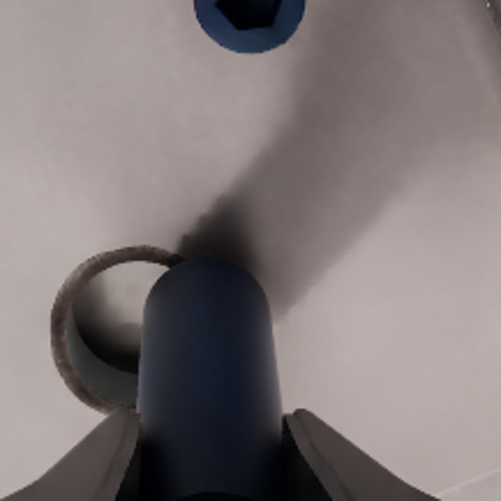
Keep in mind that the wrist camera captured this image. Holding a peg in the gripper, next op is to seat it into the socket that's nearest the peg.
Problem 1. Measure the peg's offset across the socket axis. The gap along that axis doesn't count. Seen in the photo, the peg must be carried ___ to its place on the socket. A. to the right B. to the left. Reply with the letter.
B

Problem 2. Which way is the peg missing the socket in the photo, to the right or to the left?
It's missing it to the right.

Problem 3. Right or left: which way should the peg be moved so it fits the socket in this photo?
left

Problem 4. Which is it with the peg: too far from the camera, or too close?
Too close to the camera, 4.6 mm.
